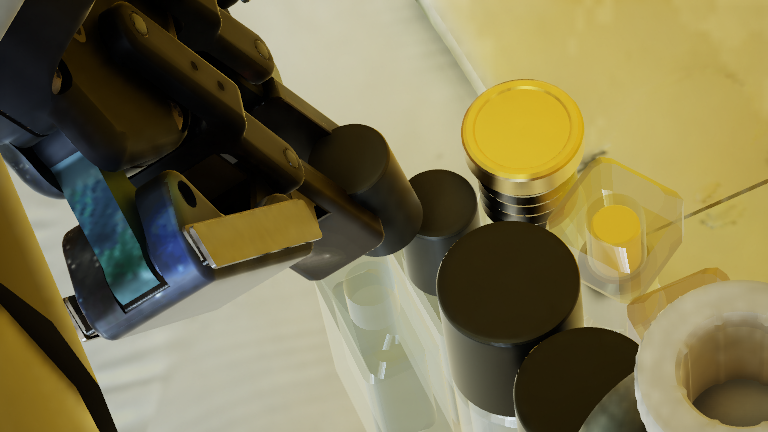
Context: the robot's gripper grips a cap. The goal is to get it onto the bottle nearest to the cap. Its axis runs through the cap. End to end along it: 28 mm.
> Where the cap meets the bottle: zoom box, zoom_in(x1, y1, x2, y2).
zoom_in(320, 80, 560, 320)
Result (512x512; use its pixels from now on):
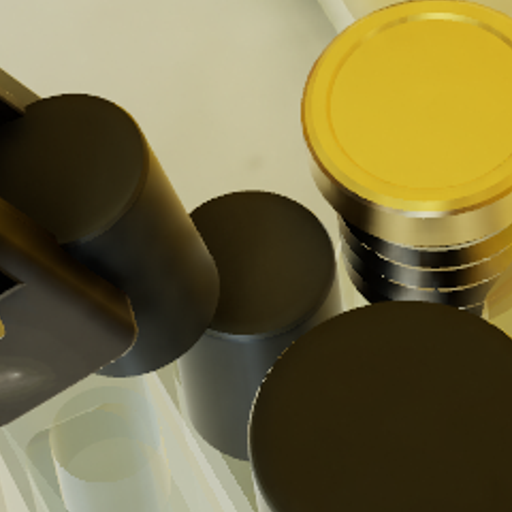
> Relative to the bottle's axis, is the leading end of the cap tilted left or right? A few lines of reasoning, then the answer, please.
Leading end at (134, 300)
20 mm back along its center line: (78, 205)
If it were straight, that would be at (114, 200)
The difference has a component of 35.5 px left
At about 9.51 px/mm, that's 35.5 / 9.51 = 3.7 mm
Its rear end leans asin(3.7 / 20) = 11° that way, so its leading end points right
So: right
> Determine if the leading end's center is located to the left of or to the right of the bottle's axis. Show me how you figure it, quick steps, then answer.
Leading end at (134, 300), bottle at (105, 434)
Gap along the axis ≈ 20.1 mm
Pushed straight on, it lands at (152, 394)
Its miss has a component of 54.6 px right
Scale that way ≈ 9.03 px/mm
Offset = 54.6 / 9.03 = 6.0 mm
So: right
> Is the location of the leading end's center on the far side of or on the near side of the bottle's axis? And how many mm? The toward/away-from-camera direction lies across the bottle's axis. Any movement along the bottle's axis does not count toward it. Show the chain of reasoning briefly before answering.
Leading end at (134, 300), bottle at (105, 434)
Gap along the axis ≈ 20.1 mm
Pushed straight on, it lands at (152, 394)
Its miss has a component of 29.2 px to the far side
Scale that way ≈ 7.74 px/mm
Offset = 29.2 / 7.74 = 3.8 mm
So: far side, 3.8 mm
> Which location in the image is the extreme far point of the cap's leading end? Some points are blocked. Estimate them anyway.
(119, 228)
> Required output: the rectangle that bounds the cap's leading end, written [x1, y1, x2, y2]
[49, 224, 219, 377]
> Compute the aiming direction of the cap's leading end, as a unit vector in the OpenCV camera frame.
[0.29, 0.50, 0.82]
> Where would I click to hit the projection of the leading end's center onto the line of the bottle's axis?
(85, 340)
